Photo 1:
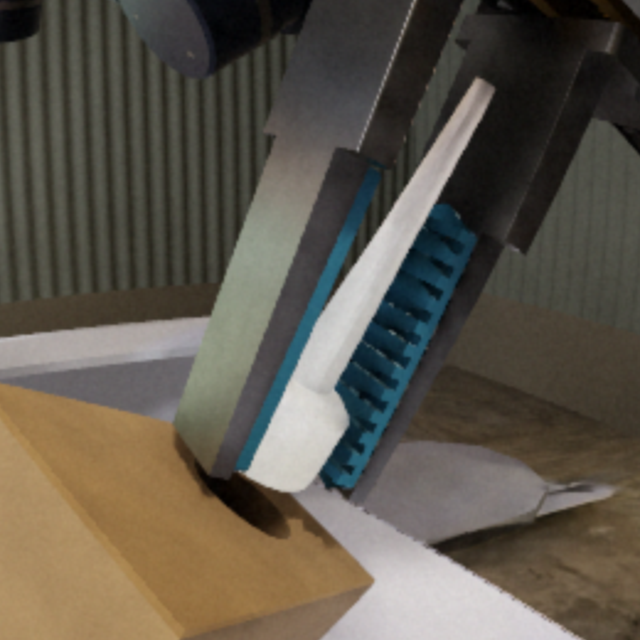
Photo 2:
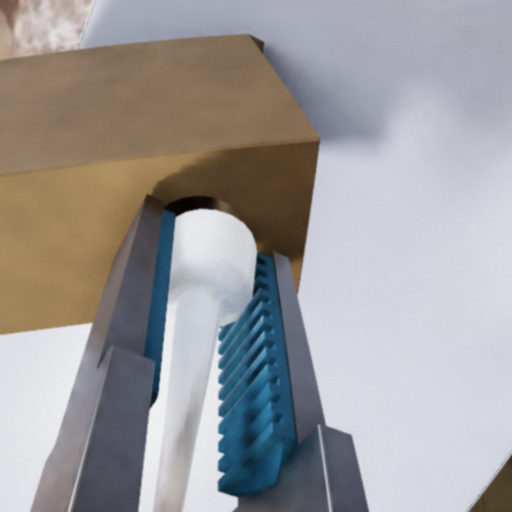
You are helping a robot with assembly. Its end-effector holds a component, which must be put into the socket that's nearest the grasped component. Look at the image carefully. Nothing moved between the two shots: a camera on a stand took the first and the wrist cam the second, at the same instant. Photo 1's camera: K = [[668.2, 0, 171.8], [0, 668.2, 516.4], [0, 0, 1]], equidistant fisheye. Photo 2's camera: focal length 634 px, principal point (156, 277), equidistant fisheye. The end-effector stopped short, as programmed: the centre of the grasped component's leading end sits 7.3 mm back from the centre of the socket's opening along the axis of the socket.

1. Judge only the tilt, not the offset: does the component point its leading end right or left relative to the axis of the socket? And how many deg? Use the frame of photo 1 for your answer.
right, 6 deg
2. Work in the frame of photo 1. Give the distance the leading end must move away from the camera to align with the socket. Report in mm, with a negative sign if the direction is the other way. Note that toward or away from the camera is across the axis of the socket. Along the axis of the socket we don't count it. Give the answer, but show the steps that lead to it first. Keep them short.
Photo 1: leading end at (262, 453), socket at (243, 497)
Photo 2: leading end at (208, 246), socket at (192, 236)
Let g be the gap along the axis, d the offset away from photo 1's camera, and s the offset to the right in photo 1
s ≈ -2.2 mm
In photo 1 it looks 7.8 mm out along the axis: 0.96 g + 0.27 d = 7.8
In photo 2 it looks 2.4 mm across the axis (right is positive): 0.99 d + 0.17 s = 2.4
Solving: g = 7.3 mm, d = 2.8 mm
So: -2.8
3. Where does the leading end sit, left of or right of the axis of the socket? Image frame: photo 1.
left
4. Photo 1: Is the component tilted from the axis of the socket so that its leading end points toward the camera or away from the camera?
away
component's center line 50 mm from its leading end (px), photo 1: (418, 198)
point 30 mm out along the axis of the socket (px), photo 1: (355, 359)
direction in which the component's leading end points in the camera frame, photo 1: [-0.40, 0.70, 0.59]
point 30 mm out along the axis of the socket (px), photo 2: (223, 344)
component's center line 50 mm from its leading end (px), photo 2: (173, 472)
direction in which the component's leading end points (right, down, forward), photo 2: [0.15, -0.70, 0.70]
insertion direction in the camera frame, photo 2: [-0.14, -0.68, 0.72]
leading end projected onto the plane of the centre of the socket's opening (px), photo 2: (200, 223)
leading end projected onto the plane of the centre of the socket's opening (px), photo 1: (236, 485)
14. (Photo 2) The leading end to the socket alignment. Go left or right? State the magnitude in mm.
left, 2.4 mm
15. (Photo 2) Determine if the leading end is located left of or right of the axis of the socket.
right
